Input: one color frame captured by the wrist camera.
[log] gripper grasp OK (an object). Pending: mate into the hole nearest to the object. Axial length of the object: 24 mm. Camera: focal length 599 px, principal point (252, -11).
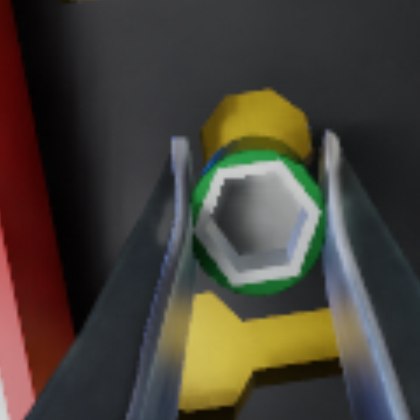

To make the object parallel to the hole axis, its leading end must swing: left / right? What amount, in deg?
0°

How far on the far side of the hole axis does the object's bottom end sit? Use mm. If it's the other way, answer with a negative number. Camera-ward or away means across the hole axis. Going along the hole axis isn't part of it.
3.7

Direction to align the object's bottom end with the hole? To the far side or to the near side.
near side

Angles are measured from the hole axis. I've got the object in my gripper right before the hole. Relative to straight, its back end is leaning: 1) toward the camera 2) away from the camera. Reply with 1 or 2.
1

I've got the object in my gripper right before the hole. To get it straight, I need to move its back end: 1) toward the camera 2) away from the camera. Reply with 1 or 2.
2
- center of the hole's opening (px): (256, 145)
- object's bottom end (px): (256, 192)
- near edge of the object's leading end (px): (255, 134)
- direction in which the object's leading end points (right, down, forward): [0.00, 0.14, 0.99]
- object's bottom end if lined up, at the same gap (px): (256, 173)
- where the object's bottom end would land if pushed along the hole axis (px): (256, 162)
